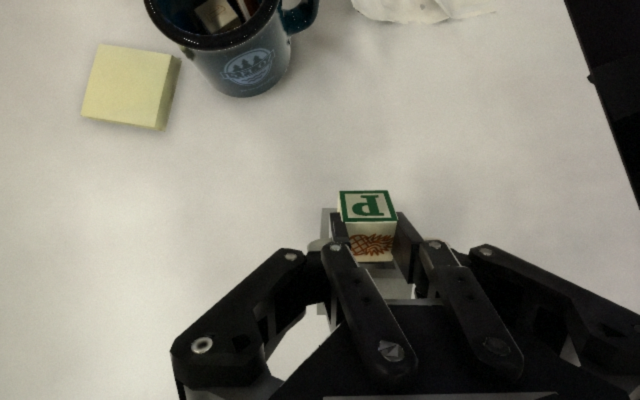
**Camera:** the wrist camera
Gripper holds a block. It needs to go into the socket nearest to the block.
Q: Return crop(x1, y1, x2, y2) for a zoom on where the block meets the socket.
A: crop(300, 180, 430, 310)
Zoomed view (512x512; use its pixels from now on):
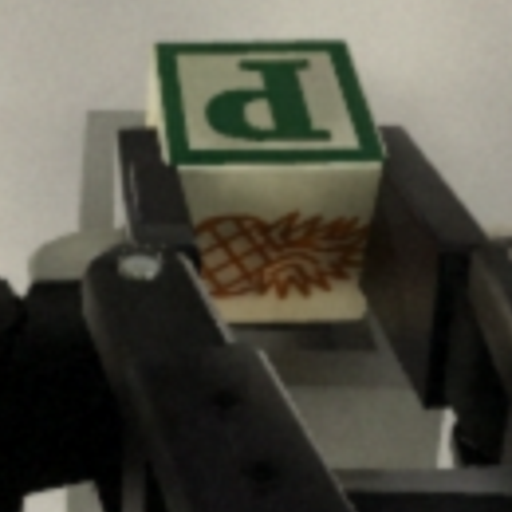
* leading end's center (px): [246, 253]
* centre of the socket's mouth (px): [249, 289]
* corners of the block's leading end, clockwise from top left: [144, 191], [325, 188], [363, 323], [156, 326]
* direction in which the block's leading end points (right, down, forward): [0.00, 0.81, 0.58]
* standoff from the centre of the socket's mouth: 7 mm
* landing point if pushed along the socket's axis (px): [244, 294]
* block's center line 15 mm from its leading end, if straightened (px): [252, 163]
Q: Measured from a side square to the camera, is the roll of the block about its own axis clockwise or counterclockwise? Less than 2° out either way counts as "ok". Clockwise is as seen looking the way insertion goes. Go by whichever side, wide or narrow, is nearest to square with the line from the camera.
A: counterclockwise
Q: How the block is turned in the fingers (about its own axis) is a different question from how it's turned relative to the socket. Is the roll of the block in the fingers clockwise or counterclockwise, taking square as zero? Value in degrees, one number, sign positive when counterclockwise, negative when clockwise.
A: -1
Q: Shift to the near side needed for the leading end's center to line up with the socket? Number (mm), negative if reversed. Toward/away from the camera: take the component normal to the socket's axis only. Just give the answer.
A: -2
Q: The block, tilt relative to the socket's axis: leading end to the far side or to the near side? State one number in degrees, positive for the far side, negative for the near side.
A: 15
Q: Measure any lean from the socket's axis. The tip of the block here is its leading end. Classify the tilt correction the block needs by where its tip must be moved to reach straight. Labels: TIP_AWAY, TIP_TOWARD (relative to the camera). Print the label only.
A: TIP_TOWARD
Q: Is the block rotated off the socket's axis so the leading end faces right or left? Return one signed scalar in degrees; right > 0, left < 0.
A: -2
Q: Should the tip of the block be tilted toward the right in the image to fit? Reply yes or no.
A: yes
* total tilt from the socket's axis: 15°
